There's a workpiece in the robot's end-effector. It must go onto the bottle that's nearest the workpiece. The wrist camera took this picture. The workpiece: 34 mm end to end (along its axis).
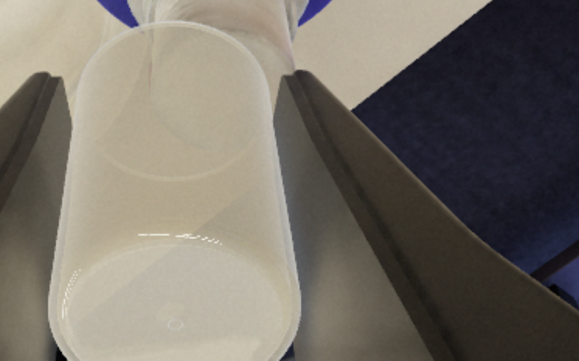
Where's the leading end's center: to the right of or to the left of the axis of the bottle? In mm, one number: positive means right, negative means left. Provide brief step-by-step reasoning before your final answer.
Leading end at [173, 105], bottle at [224, 97]
Gap along the axis ≈ 1.6 mm
Pushed straight on, it lands at [173, 97]
Its miss has a component of 50.9 px left
Scale that way ≈ 8.57 px/mm
Offset = 50.9 / 8.57 = 5.9 mm
Answer: -5.9

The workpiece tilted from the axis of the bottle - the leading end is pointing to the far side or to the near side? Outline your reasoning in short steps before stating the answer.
Leading end at [173, 105]
30 mm back along its center line: [175, 293]
If it were straight, that would be at [170, 300]
The difference has a component of 6.8 px to the near side
At about 7.86 px/mm, that's 6.8 / 7.86 = 0.9 mm
Its rear end leans asin(0.9 / 30) = 2° that way, so its leading end points to the far side
Answer: far side
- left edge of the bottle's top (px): [149, 99]
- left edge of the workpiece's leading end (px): [76, 108]
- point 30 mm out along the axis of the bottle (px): [236, 286]
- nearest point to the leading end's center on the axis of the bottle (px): [225, 105]
